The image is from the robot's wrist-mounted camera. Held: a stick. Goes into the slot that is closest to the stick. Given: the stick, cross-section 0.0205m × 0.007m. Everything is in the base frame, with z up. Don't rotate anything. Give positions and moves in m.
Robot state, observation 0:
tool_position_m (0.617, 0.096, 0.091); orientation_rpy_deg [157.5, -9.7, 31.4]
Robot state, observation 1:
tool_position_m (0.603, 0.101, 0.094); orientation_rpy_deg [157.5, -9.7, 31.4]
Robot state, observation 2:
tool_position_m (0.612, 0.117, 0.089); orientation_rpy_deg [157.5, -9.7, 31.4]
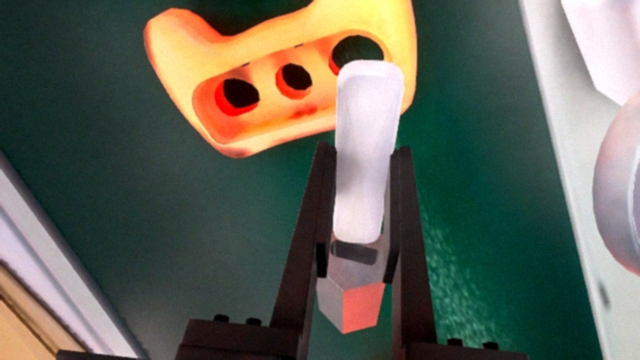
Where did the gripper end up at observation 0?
(0.617, 0.096, 0.091)
